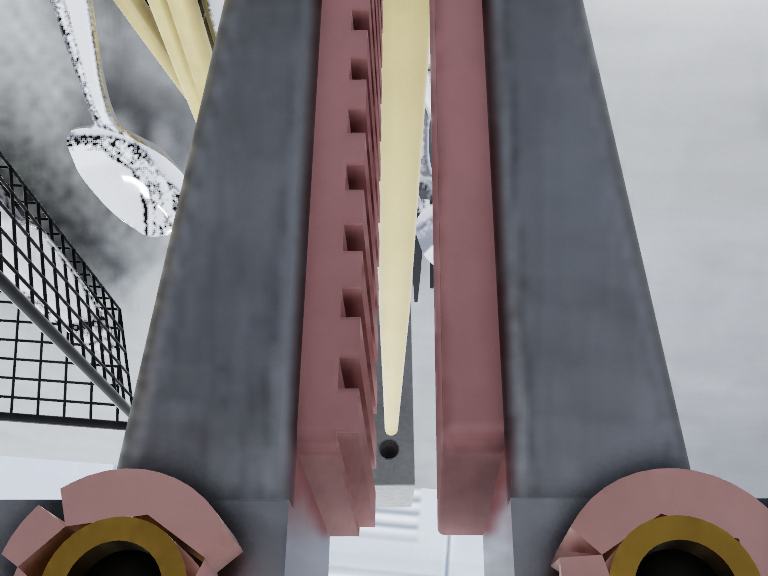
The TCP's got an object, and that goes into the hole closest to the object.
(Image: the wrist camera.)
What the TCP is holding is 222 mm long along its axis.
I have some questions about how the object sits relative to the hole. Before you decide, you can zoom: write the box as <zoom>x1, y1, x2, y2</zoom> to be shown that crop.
<zoom>340, 360, 440, 460</zoom>
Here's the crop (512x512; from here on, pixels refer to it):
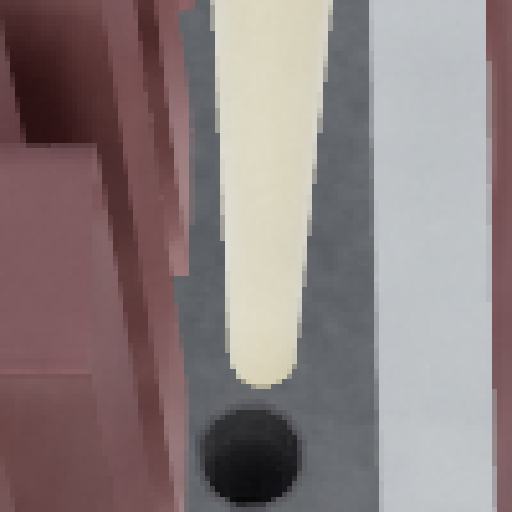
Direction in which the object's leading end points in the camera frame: [0.00, 0.37, 0.93]
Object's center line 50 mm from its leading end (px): [267, 131]

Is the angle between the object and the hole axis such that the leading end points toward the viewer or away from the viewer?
Away

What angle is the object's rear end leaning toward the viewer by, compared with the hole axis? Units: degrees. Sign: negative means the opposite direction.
4
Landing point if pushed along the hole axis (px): [258, 418]

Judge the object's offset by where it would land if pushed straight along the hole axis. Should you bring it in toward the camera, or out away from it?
In toward the camera

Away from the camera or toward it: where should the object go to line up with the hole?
Toward it
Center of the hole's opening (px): [250, 456]
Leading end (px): [262, 358]
